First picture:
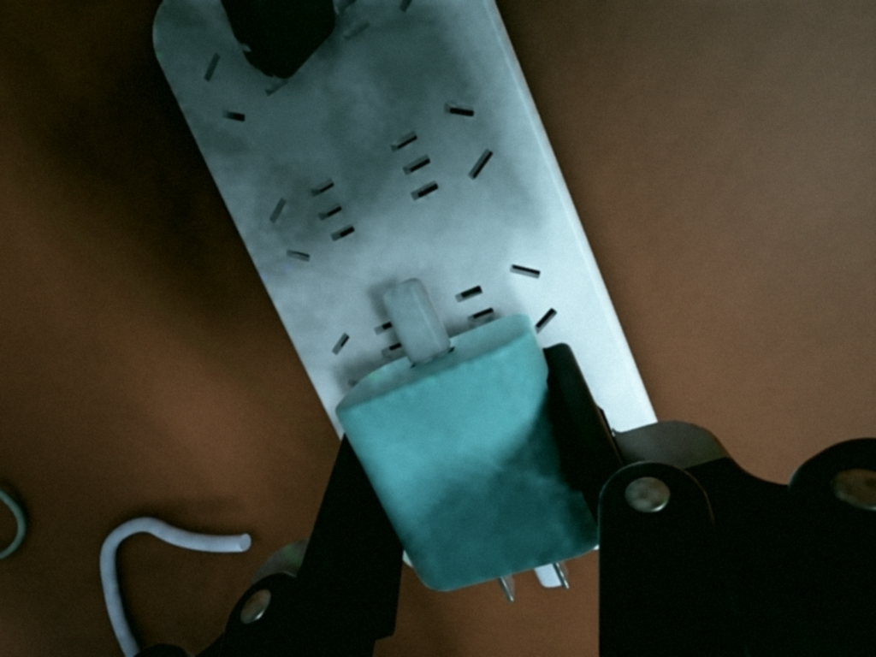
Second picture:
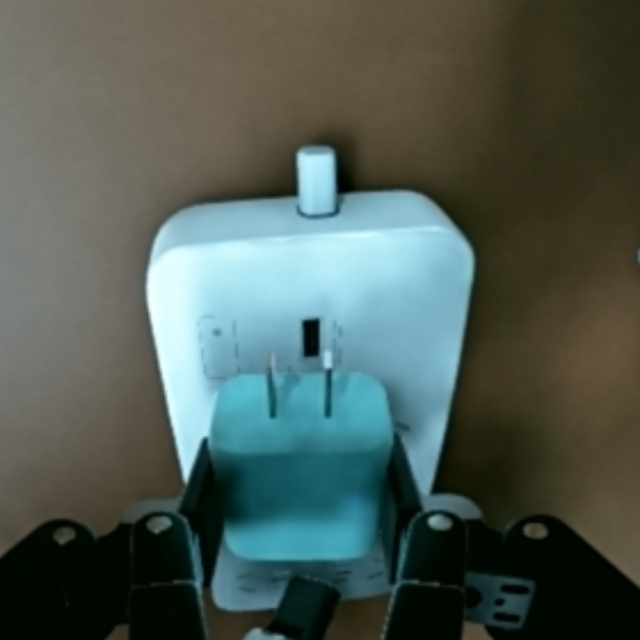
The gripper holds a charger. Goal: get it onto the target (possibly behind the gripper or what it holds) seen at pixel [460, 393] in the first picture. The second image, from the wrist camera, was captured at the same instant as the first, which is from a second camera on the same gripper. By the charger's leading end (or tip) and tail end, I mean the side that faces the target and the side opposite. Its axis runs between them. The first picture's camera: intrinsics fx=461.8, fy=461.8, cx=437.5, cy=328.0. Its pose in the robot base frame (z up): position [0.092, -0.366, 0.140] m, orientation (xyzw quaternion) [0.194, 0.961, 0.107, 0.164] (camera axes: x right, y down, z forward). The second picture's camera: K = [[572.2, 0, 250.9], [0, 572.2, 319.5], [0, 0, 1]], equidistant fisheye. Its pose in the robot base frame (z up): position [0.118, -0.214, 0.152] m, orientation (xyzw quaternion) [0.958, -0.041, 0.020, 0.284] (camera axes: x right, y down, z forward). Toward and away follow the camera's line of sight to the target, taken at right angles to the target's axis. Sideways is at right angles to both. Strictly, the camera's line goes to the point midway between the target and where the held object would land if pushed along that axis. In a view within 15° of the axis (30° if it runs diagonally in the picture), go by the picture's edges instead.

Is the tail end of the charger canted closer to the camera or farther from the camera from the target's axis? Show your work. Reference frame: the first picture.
If it were straight, the charger would be seen about 29° from end-on
It's seen about 24° from end-on
Its tail end leans 29 - 24 = 5° closer to the camera, so its leading end points farther from the camera
So: Closer

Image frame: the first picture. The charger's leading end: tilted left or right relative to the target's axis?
Left
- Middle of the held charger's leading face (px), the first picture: [479, 418]
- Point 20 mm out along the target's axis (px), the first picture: [441, 427]
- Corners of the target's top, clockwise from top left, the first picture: [250, 267], [534, 117], [698, 535], [410, 583]
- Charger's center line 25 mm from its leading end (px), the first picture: [469, 471]
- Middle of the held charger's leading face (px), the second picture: [301, 431]
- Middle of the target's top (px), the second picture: [317, 410]
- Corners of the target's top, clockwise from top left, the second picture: [139, 256], [481, 229], [430, 505], [196, 531]
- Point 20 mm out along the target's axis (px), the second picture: [328, 458]
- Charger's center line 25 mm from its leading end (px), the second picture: [301, 501]
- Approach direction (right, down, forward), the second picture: [-0.06, -0.54, 0.84]
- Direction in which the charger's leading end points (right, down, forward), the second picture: [0.06, -0.55, 0.83]
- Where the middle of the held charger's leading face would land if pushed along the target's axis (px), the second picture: [296, 403]
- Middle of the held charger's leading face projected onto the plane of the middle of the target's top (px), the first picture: [487, 398]
